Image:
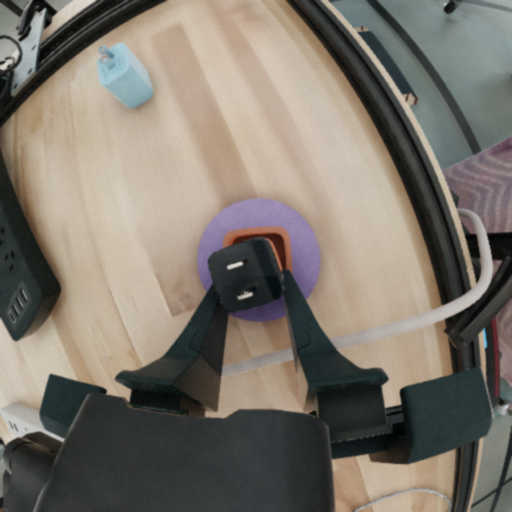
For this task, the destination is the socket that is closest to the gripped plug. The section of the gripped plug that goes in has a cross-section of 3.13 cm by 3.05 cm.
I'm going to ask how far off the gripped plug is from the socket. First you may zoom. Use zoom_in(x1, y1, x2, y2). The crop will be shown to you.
zoom_in(180, 200, 320, 340)
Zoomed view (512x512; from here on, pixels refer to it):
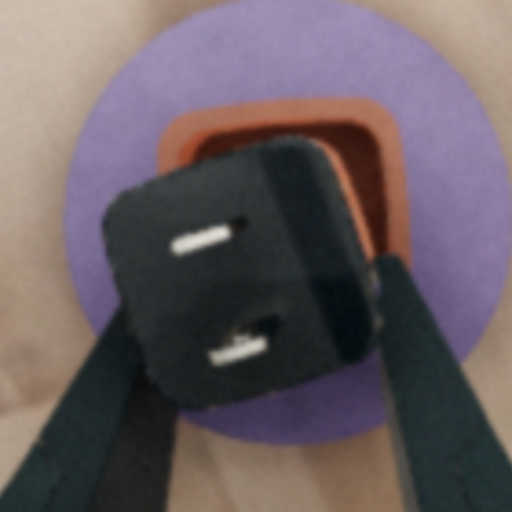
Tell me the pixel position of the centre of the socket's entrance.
[283, 222]
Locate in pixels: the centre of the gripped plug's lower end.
[271, 248]
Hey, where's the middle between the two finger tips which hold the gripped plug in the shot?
[274, 285]
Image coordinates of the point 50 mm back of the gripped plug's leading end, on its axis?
[224, 290]
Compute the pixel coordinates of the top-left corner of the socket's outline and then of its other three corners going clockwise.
[172, 128], [381, 112], [394, 317], [188, 329]
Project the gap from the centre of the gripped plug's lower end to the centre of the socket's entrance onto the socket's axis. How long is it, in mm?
Hard to tell when looking along the axis: probably 0 to 14 mm. A side view would help.
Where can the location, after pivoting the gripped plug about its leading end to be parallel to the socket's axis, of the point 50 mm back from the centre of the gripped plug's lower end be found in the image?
[222, 283]
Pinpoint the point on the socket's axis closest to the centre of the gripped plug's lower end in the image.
[281, 223]
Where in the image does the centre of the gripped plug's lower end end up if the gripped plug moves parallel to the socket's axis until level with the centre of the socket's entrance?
[273, 246]
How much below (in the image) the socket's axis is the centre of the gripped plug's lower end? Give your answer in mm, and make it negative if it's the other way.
+4.0
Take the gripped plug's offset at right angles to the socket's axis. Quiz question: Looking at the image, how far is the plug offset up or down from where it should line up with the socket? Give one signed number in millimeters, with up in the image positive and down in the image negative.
-4.0 mm
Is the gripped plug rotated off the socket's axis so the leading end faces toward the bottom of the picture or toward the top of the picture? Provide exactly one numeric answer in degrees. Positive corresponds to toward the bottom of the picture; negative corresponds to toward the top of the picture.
-1
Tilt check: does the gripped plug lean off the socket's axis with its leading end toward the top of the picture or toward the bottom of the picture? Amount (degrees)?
up, 1 deg
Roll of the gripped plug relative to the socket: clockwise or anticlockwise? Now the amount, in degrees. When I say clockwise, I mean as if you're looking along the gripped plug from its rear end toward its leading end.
anticlockwise, 14 deg
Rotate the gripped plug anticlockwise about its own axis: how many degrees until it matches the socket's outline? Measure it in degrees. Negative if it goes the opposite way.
-14
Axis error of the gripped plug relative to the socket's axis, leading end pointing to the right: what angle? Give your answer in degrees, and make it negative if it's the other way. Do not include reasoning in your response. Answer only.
0
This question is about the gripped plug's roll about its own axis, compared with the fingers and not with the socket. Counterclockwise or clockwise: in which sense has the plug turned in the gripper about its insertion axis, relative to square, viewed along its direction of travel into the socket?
Counterclockwise
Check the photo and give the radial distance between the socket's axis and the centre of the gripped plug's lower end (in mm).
4.3 mm
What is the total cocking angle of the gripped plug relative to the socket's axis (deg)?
1 deg
